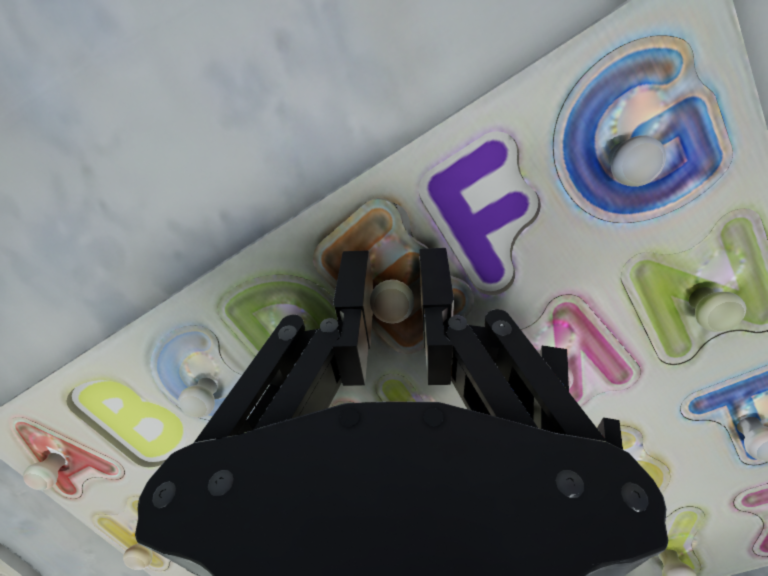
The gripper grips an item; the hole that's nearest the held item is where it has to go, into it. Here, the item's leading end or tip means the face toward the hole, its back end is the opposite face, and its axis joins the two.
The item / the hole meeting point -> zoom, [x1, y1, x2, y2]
[220, 30, 530, 340]
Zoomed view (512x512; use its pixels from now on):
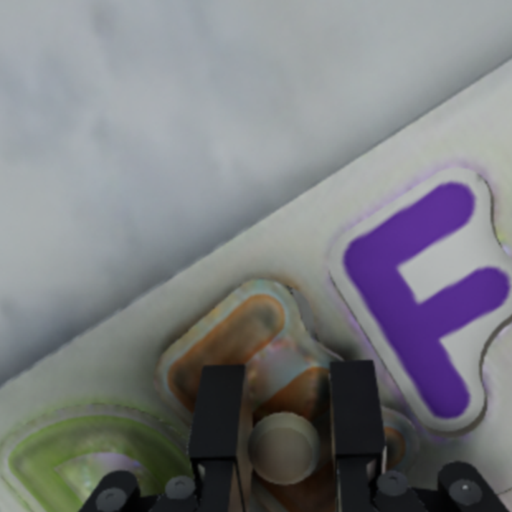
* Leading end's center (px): (287, 409)
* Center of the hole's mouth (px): (286, 409)
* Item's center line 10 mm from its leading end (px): (285, 426)
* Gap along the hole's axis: 6.1 mm
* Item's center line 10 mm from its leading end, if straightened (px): (284, 433)
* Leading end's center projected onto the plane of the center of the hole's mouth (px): (289, 396)
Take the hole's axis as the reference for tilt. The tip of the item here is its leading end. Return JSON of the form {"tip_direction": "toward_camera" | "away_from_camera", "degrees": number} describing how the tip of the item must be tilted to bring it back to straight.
{"tip_direction": "toward_camera", "degrees": 7}
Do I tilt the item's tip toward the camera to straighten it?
Yes.
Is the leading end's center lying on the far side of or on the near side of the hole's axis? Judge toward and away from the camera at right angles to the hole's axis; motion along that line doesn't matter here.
Near side
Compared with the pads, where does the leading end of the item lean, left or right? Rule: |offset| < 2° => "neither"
neither
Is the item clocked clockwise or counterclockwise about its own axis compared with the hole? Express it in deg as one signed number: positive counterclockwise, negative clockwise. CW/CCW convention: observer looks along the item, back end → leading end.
8
